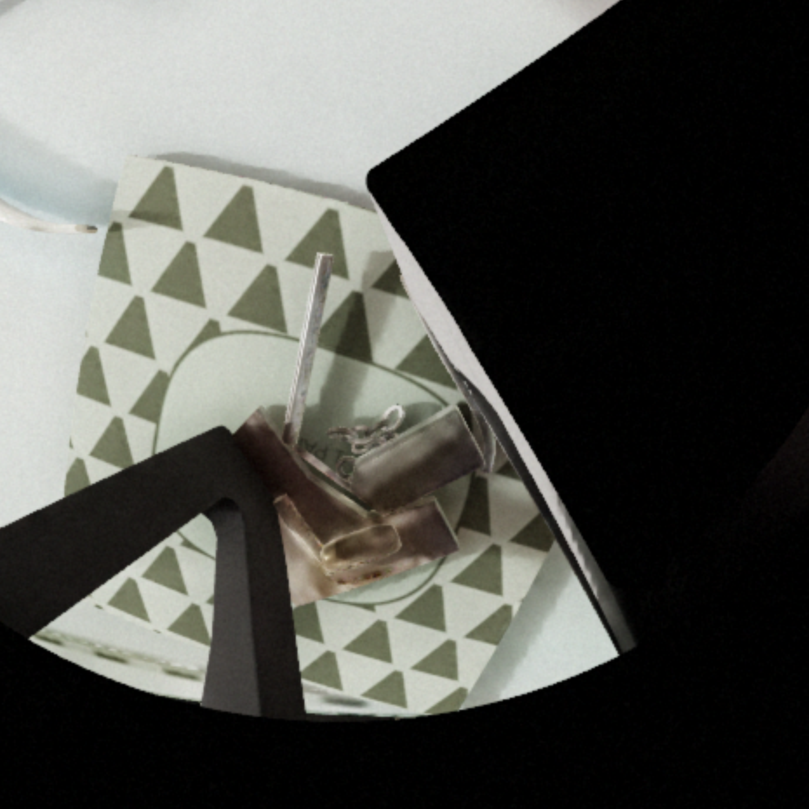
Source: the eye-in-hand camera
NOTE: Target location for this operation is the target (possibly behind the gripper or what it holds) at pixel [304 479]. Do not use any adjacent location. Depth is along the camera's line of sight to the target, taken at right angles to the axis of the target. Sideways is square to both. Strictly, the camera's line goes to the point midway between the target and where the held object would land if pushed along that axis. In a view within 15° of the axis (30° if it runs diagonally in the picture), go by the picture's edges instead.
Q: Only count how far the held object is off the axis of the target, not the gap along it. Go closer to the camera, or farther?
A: Farther.
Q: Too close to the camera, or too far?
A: Too close.
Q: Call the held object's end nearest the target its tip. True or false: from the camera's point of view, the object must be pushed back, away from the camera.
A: True
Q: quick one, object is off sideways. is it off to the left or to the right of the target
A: to the right
